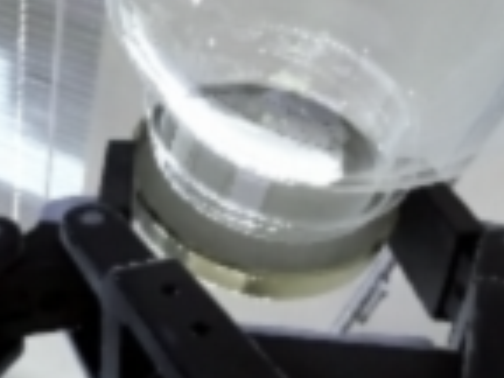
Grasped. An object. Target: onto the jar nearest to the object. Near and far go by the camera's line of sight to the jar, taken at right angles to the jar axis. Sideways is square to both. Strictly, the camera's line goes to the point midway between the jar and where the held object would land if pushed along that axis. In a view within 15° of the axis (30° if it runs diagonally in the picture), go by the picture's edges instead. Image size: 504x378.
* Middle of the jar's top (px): (267, 146)
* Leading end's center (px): (262, 165)
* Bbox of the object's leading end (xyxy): [128, 81, 400, 277]
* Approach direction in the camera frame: [0.12, -0.68, -0.73]
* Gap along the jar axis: 6 mm
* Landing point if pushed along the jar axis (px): (269, 147)
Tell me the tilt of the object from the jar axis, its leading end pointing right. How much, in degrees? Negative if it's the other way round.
-4
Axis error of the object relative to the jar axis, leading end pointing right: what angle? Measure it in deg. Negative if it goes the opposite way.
-4
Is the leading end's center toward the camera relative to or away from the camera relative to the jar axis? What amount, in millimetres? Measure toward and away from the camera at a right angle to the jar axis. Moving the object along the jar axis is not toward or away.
0 mm
